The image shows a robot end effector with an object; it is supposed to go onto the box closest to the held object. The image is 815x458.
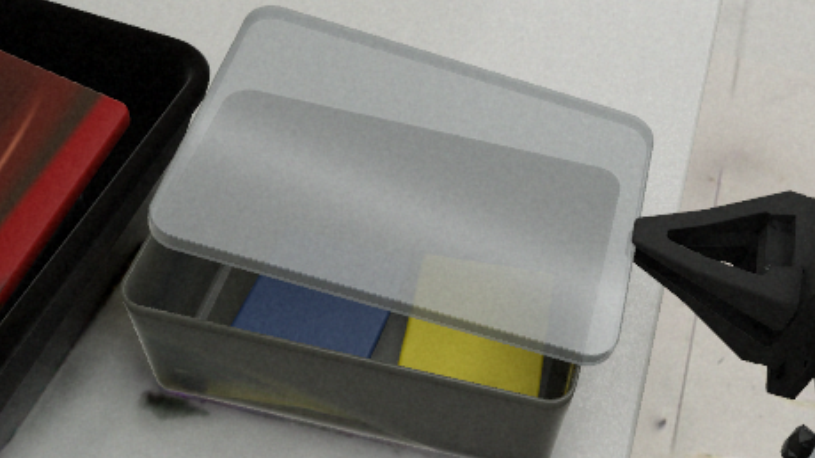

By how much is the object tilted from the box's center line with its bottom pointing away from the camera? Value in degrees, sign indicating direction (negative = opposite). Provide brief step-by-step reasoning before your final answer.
If it were straight, the object would be seen about 42° from end-on
It's seen about 38° from end-on
Its top leans 42 - 38 = 4° toward the camera, so its bottom points away from the camera
Answer: 4

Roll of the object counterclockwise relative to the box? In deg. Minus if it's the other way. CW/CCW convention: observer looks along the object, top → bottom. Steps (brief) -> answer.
Across its bottom, its midline runs from [200, 114] to [633, 243]
Matched to the box, that would run from [202, 110] to [632, 247]
So it's rolled about 1° counterclockwise
Answer: 1

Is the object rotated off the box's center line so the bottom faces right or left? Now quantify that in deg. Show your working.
Bottom at [421, 180]
10 mm back along its center line: [424, 166]
If it were straight, that would be at [421, 165]
The difference has a component of 2.6 px right
At about 2.25 px/mm, that's 2.6 / 2.25 = 1.2 mm
Its top leans asin(1.2 / 10) = 7° that way, so its bottom points left
Answer: 7° left

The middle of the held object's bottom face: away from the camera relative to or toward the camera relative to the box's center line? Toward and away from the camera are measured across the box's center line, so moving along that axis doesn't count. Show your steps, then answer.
Bottom at [421, 180], box at [387, 232]
Gap along the axis ≈ 17.5 mm
Pushed straight on, it lands at [420, 205]
Its miss has a component of 28.0 px away from the camera
Scale that way ≈ 1.66 px/mm
Offset = 28.0 / 1.66 = 16.9 mm
Answer: away

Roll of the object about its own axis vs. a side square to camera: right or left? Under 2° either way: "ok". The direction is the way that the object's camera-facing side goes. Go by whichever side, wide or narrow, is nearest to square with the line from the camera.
left
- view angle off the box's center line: 39°
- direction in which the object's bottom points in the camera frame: [-0.24, 0.55, 0.80]
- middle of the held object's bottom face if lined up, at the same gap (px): [387, 207]
